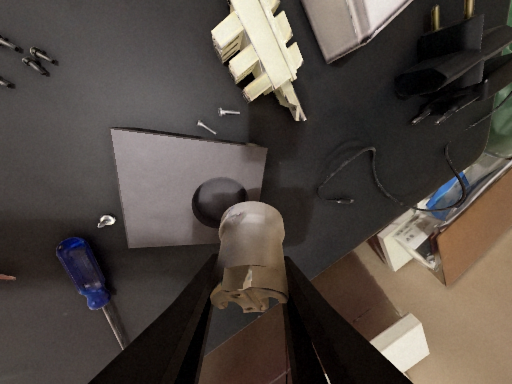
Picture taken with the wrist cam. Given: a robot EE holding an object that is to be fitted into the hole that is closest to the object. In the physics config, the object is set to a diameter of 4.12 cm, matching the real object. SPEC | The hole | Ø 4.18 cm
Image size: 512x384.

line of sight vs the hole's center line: 26°
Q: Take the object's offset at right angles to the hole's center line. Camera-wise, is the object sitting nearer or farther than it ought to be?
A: farther
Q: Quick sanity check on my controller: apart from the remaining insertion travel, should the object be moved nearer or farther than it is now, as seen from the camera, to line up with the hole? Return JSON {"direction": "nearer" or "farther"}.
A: {"direction": "nearer"}
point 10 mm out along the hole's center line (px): (222, 210)
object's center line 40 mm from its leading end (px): (250, 291)
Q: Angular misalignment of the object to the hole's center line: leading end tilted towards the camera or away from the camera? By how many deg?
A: towards, 14°
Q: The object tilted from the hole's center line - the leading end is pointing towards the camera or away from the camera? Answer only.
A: towards
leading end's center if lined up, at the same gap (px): (223, 218)
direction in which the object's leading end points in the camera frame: [0.00, -0.62, 0.78]
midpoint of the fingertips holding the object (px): (250, 262)
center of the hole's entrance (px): (221, 204)
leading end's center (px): (252, 223)
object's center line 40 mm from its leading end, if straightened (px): (274, 274)
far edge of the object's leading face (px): (258, 241)
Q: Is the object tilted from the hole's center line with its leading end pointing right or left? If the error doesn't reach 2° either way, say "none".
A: right
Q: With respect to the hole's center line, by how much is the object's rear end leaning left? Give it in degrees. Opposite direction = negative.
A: 18
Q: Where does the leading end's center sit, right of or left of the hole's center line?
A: right
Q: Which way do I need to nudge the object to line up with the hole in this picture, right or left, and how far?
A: Left, 16.4 mm
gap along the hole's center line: 20.4 mm
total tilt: 22°
